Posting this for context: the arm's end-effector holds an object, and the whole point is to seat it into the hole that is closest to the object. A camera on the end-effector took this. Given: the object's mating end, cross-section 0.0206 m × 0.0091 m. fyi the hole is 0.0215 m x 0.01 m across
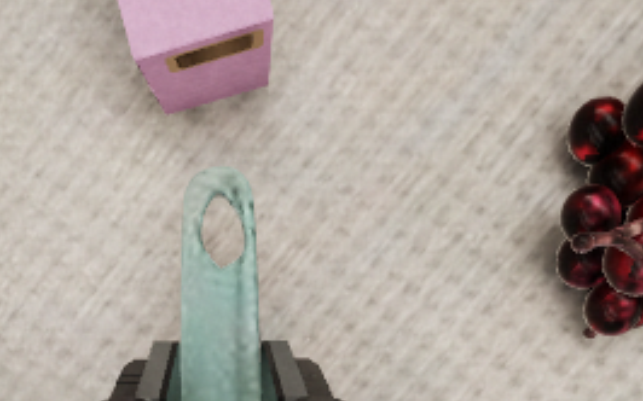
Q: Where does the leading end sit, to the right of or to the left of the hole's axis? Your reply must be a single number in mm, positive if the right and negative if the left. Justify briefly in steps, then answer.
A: Leading end at (219, 168), hole at (215, 52)
Gap along the axis ≈ 30.6 mm
Pushed straight in, it lands at (189, 55)
Its miss has a component of 25.6 px to the left
Scale that way ≈ 3.76 px/mm
Offset = 25.6 / 3.76 = 6.8 mm
Answer: -6.8
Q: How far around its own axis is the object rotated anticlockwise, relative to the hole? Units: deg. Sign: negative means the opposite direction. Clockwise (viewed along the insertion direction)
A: -4
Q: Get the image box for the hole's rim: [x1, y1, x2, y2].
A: [174, 33, 253, 69]
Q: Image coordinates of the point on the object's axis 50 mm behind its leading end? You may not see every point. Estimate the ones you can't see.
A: (221, 354)
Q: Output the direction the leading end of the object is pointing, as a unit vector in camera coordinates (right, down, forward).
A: [-0.01, -1.00, -0.04]
